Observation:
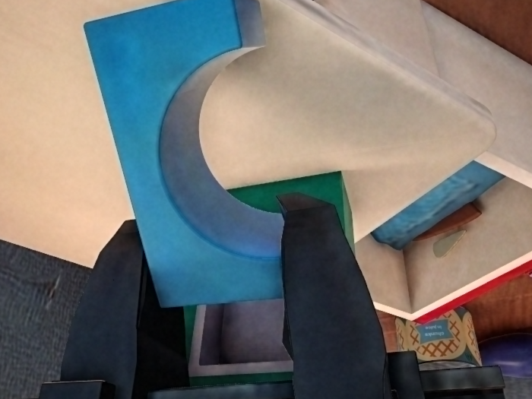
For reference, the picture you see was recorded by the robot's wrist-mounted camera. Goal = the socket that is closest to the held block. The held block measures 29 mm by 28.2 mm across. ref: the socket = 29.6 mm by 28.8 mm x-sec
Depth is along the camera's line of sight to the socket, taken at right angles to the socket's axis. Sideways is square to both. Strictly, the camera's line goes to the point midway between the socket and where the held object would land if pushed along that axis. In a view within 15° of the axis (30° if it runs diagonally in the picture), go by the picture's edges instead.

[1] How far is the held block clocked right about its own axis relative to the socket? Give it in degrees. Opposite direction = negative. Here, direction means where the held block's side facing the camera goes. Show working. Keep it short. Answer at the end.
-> Across its leading end, its midline runs from (179, 280) to (296, 269)
Matched to the socket, that would run from (180, 279) to (296, 270)
So it's rolled about 1° right
Answer: +1

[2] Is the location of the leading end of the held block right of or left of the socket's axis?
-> right

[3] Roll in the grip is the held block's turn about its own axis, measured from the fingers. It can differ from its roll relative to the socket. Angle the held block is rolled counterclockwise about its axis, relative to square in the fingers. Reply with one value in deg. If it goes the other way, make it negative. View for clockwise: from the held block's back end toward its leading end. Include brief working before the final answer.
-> Across its leading end, its midline runs from (179, 280) to (296, 269)
Square in the fingers, that would run from (179, 280) to (296, 269)
So it's rolled about 0°
Answer: 0

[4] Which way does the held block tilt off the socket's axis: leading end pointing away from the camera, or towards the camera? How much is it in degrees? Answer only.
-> towards, 28°

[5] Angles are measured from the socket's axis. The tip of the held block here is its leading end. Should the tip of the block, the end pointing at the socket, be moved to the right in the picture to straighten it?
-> Yes

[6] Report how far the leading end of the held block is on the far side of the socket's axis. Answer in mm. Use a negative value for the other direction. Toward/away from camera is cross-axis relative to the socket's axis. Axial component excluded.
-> -2.9

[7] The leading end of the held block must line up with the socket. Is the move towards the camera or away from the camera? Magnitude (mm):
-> away, 2.9 mm
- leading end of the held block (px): (236, 275)
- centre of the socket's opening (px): (254, 311)
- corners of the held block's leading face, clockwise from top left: (196, 257), (302, 246), (289, 299), (158, 309)
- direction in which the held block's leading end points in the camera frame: [0.19, 0.94, 0.29]
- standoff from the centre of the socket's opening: 22.2 mm
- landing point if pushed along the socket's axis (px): (263, 317)
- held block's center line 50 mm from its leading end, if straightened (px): (136, 119)
